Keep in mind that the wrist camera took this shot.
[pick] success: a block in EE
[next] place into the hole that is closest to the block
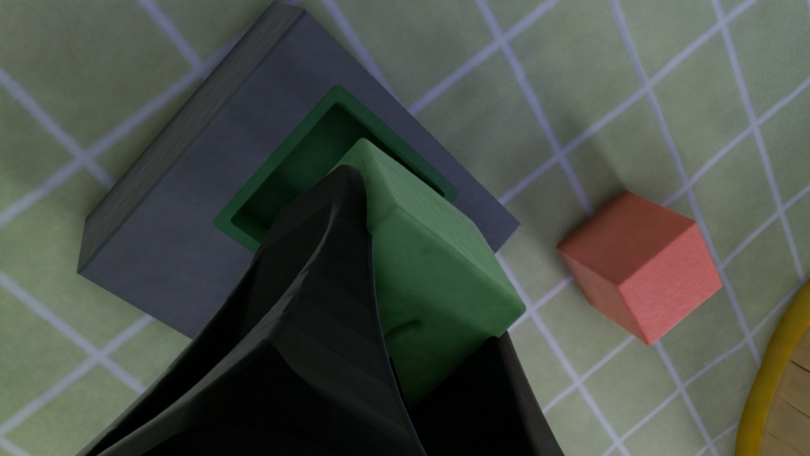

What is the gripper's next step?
Tilt the block's back end 9° to the right and 4° toward the top of the picture, pivoting on its leading end. Roll it 3° clockwise, as seen from its back end. Then push it straight in.
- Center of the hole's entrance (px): (344, 207)
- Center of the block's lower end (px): (370, 237)
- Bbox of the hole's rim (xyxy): [228, 93, 446, 306]
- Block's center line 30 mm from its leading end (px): (400, 311)
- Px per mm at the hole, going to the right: 3.9
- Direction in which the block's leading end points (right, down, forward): [-0.22, -0.43, 0.87]
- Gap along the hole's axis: 21.8 mm
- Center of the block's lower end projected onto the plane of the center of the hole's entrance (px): (342, 206)
